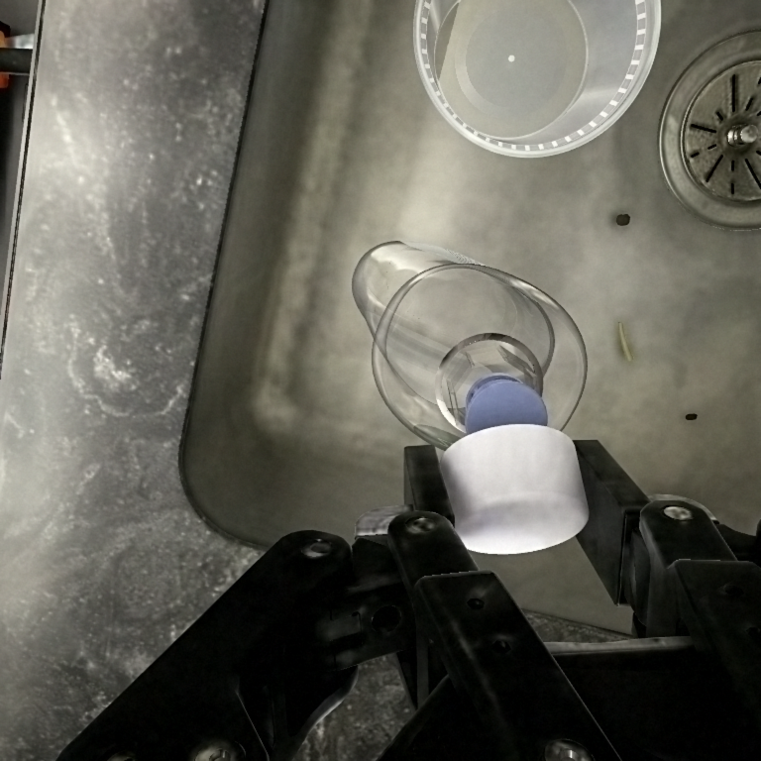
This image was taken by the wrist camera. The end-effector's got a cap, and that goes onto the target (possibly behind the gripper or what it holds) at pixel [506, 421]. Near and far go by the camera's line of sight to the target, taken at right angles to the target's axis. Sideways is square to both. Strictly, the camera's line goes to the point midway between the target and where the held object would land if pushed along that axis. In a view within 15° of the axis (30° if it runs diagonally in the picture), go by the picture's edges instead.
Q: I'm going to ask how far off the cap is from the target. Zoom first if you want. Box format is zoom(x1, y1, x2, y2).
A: zoom(370, 330, 590, 550)
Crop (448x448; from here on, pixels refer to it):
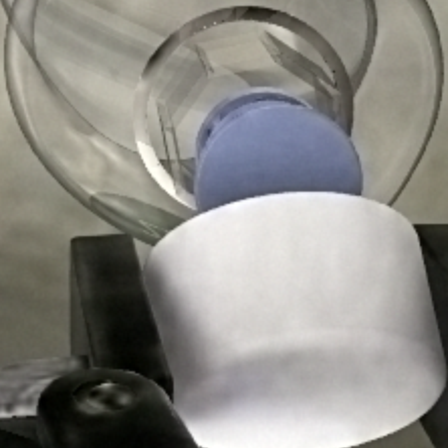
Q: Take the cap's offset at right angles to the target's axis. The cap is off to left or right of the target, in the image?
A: Left
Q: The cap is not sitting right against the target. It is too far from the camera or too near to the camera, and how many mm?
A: Too far from the camera, by 4.8 mm.
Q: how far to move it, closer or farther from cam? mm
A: closer, 4.8 mm
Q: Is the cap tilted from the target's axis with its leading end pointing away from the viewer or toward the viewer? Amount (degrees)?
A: 38 degrees toward
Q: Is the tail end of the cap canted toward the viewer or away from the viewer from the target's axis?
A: away
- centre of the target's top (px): [279, 186]
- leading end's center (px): [278, 263]
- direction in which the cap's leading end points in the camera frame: [-0.05, -0.81, 0.58]
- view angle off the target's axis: 20 degrees
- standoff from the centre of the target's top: 10.4 mm
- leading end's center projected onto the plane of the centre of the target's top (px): [265, 232]
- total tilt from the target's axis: 40 degrees
